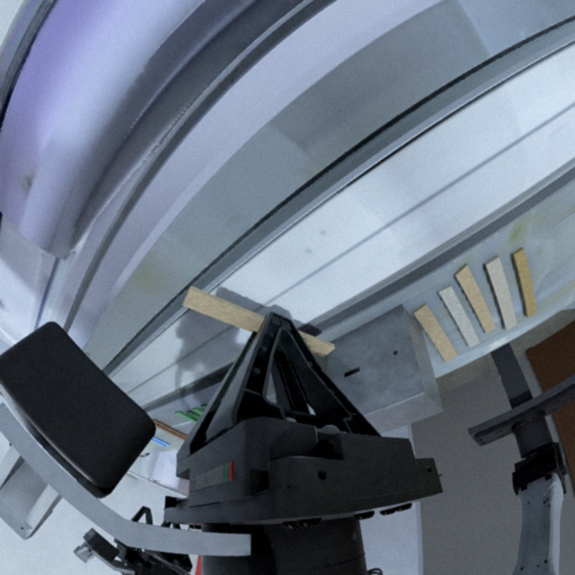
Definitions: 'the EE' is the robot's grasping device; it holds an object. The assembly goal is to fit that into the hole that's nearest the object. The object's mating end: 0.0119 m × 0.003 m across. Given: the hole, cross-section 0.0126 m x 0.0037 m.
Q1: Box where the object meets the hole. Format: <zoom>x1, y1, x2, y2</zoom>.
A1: <zoom>280, 310, 400, 430</zoom>
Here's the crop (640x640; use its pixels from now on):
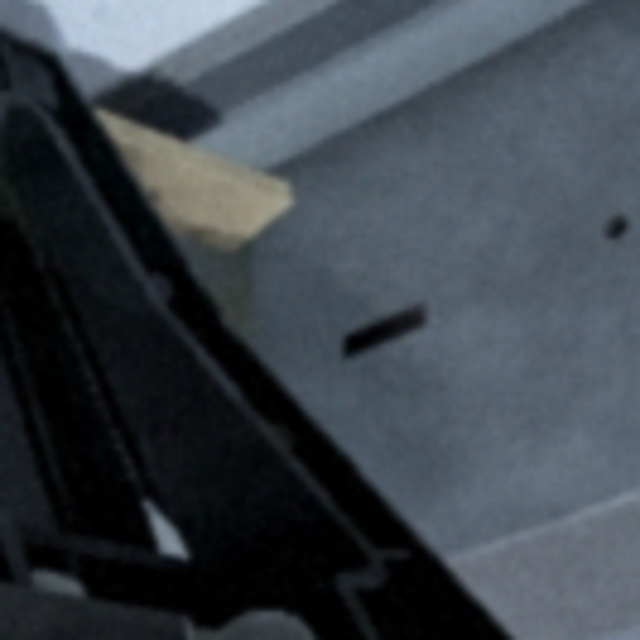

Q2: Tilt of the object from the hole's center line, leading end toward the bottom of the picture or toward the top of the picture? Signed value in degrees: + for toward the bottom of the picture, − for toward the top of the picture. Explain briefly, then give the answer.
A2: Leading end at (263, 219)
10 mm back along its center line: (195, 195)
If it were straight, that would be at (208, 176)
The difference has a component of 22.9 px toward the bottom of the picture
At about 9.0 px/mm, that's 22.9 / 9.0 = 2.5 mm
Its rear end leans asin(2.5 / 10) = 14° that way, so its leading end points toward the top of the picture
=> -14

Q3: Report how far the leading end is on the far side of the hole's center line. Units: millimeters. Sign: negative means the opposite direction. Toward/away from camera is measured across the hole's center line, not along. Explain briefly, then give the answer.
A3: Leading end at (263, 219), hole at (384, 330)
Gap along the axis ≈ 35.4 mm
Pushed straight in, it lands at (427, 345)
Its miss has a component of 43.5 px to the near side
Scale that way ≈ 5.46 px/mm
Offset = 43.5 / 5.46 = 8.0 mm
=> -8.0

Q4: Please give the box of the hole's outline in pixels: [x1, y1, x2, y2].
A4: [344, 302, 425, 358]

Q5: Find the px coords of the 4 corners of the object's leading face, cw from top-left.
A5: (229, 231), (294, 184), (298, 206), (232, 252)

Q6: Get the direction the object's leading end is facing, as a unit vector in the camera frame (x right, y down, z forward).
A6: [0.83, 0.38, 0.41]
